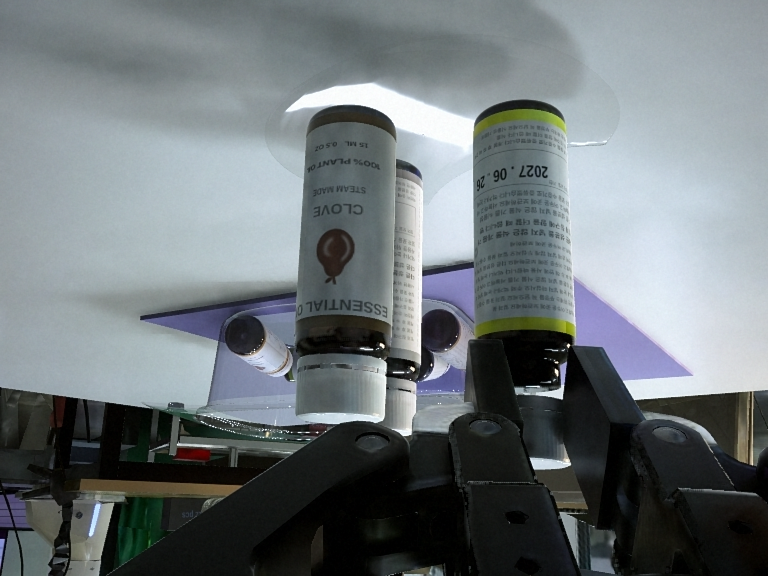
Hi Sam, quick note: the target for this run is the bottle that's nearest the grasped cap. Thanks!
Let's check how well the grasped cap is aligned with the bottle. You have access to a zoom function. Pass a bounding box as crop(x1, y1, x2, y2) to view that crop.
crop(450, 330, 600, 480)
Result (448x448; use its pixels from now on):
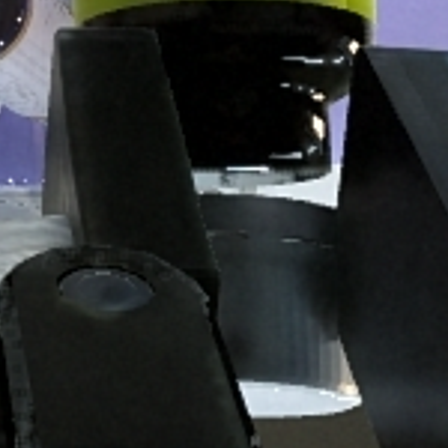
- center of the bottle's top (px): (227, 171)
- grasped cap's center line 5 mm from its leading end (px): (221, 284)
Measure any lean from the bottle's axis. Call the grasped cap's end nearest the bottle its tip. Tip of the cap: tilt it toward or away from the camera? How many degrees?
Toward, 3°
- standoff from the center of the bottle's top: 3.8 mm
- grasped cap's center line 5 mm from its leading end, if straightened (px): (222, 284)
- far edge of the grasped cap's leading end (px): (221, 245)
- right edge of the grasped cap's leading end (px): (362, 223)
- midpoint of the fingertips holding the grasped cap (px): (240, 164)
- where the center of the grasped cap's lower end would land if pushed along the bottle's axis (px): (219, 172)
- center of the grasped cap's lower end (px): (221, 220)
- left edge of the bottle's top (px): (123, 172)
